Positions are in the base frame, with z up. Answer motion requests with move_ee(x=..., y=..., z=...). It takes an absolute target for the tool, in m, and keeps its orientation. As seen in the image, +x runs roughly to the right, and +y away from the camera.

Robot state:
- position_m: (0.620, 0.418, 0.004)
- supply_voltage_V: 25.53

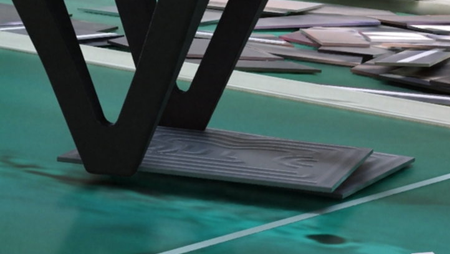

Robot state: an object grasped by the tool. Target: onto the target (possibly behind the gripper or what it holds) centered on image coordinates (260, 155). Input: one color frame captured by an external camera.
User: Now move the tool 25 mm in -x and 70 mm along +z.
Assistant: move_ee(x=0.595, y=0.418, z=0.074)
